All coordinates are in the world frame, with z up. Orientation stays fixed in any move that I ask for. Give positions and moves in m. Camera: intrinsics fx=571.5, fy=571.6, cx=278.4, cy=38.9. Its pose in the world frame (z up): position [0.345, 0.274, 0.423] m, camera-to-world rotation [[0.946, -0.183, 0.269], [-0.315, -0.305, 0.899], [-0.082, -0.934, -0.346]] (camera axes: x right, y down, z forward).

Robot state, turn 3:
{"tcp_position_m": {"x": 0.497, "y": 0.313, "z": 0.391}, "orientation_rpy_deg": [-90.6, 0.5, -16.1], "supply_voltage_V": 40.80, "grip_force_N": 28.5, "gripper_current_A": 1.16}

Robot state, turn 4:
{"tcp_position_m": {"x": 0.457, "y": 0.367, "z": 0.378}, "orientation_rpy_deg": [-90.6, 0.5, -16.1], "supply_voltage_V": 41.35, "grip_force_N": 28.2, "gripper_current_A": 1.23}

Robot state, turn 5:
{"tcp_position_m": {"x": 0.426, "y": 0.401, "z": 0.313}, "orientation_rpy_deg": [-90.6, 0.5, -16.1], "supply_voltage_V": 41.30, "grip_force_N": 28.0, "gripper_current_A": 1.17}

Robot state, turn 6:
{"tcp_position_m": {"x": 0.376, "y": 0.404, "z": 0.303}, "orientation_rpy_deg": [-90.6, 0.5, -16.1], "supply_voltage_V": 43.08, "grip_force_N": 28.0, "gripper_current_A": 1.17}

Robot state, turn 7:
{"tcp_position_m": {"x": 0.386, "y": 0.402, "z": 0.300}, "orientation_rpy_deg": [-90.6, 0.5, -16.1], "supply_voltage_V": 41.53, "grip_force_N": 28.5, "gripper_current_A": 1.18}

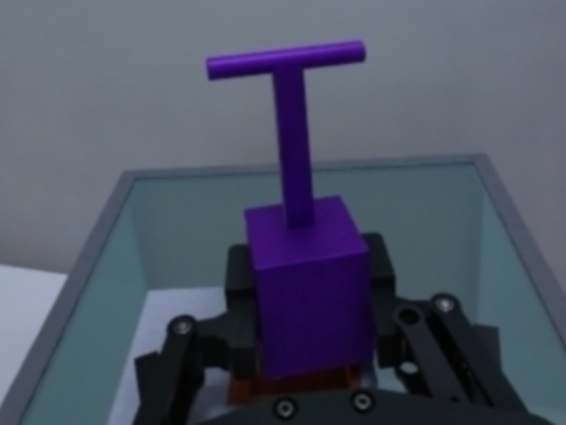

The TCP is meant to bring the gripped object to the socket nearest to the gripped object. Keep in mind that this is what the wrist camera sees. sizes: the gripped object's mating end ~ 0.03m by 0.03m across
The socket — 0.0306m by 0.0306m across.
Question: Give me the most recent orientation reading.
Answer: [-90.6, 0.5, -16.1]
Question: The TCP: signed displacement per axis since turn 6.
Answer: {"x": 0.010, "y": -0.002, "z": -0.003}
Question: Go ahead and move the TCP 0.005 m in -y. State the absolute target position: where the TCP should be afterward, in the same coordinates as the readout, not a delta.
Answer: {"x": 0.386, "y": 0.397, "z": 0.300}
